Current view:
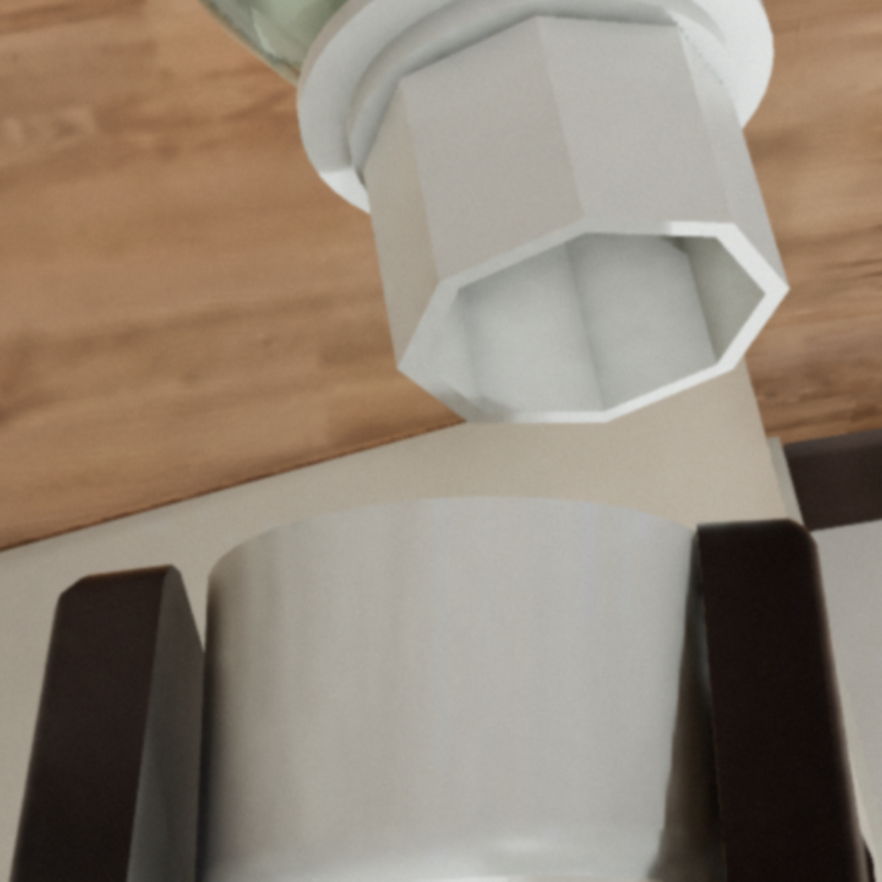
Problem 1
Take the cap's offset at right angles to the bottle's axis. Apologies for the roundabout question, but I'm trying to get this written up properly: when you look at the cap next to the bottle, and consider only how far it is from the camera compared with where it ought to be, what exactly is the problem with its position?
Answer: It's too far from the camera
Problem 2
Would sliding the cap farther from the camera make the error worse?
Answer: Yes
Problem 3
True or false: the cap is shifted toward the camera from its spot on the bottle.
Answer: False
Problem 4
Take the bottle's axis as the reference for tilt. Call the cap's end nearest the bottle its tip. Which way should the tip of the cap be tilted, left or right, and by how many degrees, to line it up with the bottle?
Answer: Left, 9 degrees
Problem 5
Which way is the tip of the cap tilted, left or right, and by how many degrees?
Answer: Right, 9 degrees
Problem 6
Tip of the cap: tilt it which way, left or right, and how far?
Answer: 9° to the left
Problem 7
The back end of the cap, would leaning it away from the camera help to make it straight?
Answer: No
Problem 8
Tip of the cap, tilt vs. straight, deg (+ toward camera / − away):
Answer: 7°
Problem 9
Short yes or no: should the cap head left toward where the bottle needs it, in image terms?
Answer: No
